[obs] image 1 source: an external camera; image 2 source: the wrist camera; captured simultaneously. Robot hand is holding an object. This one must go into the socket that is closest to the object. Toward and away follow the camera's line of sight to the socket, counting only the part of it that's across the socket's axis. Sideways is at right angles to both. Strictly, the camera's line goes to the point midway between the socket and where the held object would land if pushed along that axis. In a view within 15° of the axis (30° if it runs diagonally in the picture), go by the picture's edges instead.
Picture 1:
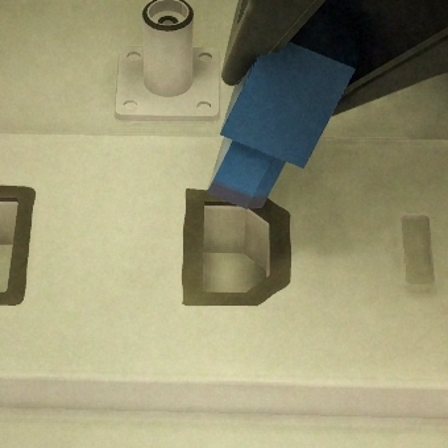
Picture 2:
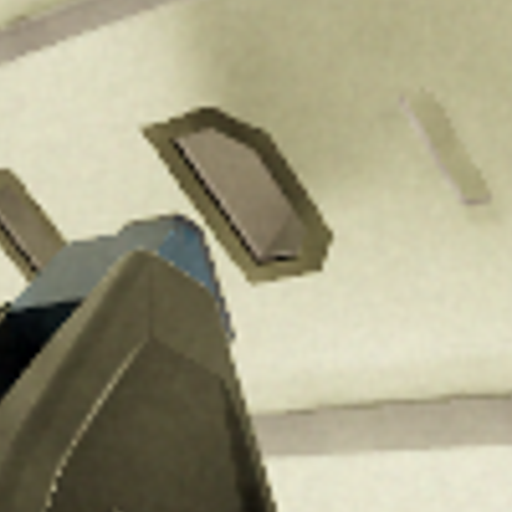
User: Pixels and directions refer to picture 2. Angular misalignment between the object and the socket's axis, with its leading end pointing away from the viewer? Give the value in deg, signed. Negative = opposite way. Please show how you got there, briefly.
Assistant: If it were straight, the object would be seen about 55° from end-on
It's seen about 30° from end-on
Its tail end leans 55 - 30 = 25° toward the viewer, so its leading end points away from the viewer
Final answer: +25
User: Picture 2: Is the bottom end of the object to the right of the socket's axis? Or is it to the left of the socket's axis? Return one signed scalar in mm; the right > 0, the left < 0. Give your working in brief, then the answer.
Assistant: Leading end at (184, 288), socket at (246, 197)
Gap along the axis ≈ 14.9 mm
Pushed straight in, it lands at (248, 197)
Its miss has a component of 2.3 px to the right
Scale that way ≈ 9.12 px/mm
Offset = 2.3 / 9.12 = 0.3 mm
Final answer: +0.3
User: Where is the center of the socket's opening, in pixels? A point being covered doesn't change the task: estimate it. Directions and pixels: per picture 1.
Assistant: (236, 246)
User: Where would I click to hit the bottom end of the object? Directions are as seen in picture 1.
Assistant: (240, 176)
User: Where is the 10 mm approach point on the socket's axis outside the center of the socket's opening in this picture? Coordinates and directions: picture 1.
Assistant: (238, 199)
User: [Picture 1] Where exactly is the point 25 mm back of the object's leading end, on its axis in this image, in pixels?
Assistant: (312, 30)
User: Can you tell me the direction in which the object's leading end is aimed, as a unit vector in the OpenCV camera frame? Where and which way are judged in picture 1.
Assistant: [-0.35, 0.76, 0.55]
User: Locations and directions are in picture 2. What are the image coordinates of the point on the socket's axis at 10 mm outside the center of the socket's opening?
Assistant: (204, 256)
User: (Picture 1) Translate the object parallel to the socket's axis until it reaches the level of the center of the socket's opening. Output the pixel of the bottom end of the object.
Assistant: (237, 247)
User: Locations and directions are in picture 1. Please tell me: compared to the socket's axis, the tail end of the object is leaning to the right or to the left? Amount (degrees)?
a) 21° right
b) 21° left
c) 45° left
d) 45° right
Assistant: a
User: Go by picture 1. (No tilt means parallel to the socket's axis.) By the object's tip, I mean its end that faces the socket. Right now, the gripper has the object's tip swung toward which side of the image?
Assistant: Left
